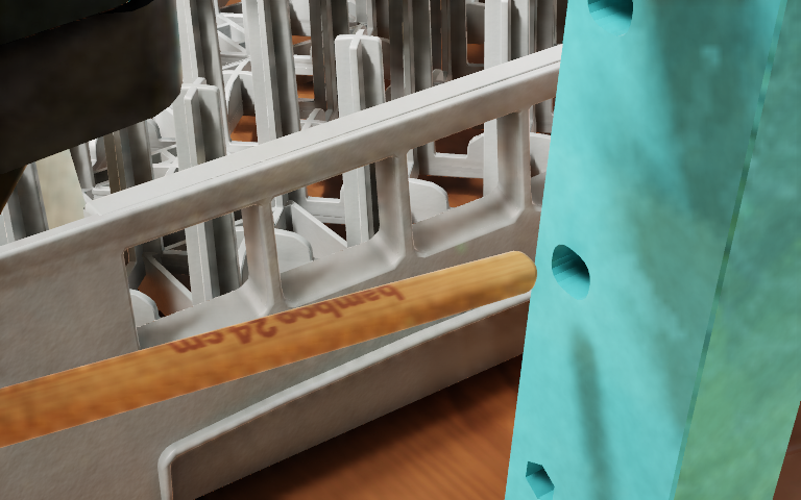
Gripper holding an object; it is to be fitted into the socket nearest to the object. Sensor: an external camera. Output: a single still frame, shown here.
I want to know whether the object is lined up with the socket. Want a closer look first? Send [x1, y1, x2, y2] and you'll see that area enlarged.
[400, 150, 660, 410]
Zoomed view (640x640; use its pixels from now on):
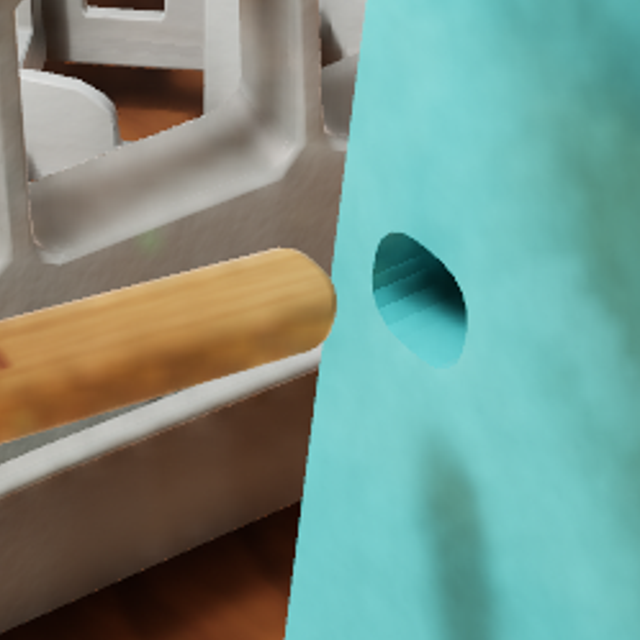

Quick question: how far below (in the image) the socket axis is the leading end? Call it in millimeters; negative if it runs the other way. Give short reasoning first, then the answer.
Leading end at (308, 295), socket at (419, 300)
Gap along the axis ≈ 10.7 mm
Pushed straight in, it lands at (422, 245)
Its miss has a component of 48.7 px up in the image
Scale that way ≈ 13.76 px/mm
Offset = 48.7 / 13.76 = 3.5 mm
Answer: -3.5

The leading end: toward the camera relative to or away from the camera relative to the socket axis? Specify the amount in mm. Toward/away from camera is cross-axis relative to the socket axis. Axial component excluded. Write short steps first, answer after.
Leading end at (308, 295), socket at (419, 300)
Gap along the axis ≈ 10.7 mm
Pushed straight in, it lands at (422, 245)
Its miss has a component of 26.0 px toward the camera
Scale that way ≈ 7.92 px/mm
Offset = 26.0 / 7.92 = 3.3 mm
Answer: Toward, 3.3 mm

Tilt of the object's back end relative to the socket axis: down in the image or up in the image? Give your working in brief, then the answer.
Leading end at (308, 295)
10 mm back along its center line: (202, 325)
If it were straight, that would be at (198, 343)
The difference has a component of 15.1 px up in the image
At about 14.39 px/mm, that's 15.1 / 14.39 = 1.0 mm
Its back end leans asin(1.0 / 10) = 6° that way, so its leading end points down in the image
Answer: Up

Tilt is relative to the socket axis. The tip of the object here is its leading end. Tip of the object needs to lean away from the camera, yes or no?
No

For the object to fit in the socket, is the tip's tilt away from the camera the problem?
Yes

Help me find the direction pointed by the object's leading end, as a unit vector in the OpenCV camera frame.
[0.79, -0.20, 0.58]

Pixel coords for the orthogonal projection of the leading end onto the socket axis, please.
(306, 350)
